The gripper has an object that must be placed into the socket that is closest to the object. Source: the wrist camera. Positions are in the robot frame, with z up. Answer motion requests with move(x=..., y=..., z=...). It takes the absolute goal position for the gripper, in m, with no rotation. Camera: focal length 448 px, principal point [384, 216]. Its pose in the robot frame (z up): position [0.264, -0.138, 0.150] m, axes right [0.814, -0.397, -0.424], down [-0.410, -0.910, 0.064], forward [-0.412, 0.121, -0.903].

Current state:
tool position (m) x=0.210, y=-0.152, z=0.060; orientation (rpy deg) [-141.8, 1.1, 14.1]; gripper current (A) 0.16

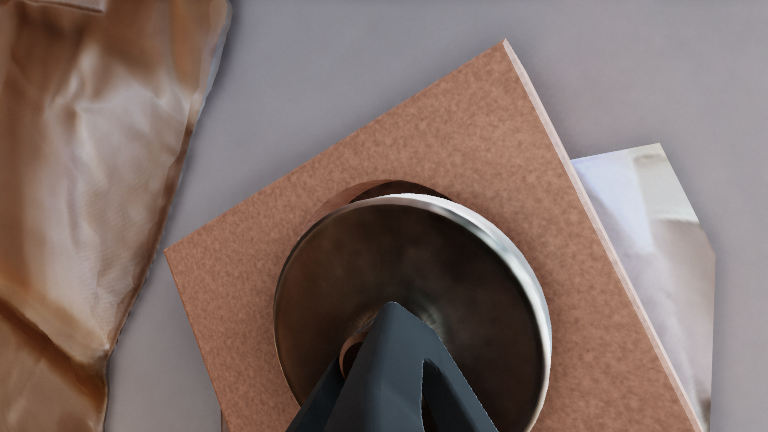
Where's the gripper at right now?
x=0.210, y=-0.152, z=0.060
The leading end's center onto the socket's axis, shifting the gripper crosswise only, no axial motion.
move(x=0.202, y=-0.144, z=0.060)
